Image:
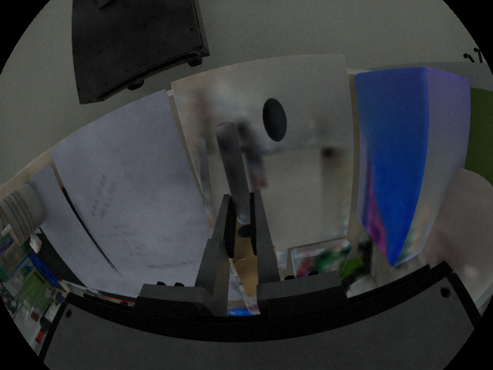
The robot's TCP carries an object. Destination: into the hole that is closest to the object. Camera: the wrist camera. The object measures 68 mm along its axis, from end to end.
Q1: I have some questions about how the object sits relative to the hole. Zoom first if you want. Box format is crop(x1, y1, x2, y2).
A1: crop(160, 170, 300, 310)
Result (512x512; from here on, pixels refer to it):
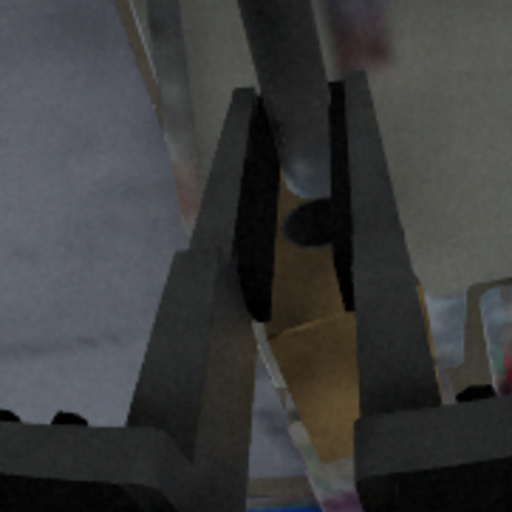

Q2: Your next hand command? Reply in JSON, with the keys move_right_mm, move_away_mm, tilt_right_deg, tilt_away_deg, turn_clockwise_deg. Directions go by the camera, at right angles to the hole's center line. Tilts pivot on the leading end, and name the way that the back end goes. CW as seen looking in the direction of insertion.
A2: {"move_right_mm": -1.3, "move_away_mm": 10.3, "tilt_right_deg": -1, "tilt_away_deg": 5, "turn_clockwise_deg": 0}

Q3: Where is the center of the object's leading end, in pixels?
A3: (316, 180)

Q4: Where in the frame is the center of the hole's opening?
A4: (321, 221)

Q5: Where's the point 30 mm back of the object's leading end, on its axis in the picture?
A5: (284, 47)

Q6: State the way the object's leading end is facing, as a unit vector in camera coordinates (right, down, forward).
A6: [0.18, 0.85, 0.50]

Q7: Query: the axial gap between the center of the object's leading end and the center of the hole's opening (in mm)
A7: 18.2 mm

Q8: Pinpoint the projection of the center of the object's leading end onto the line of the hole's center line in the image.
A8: (302, 154)

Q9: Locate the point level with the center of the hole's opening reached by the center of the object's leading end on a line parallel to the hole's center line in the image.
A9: (335, 249)
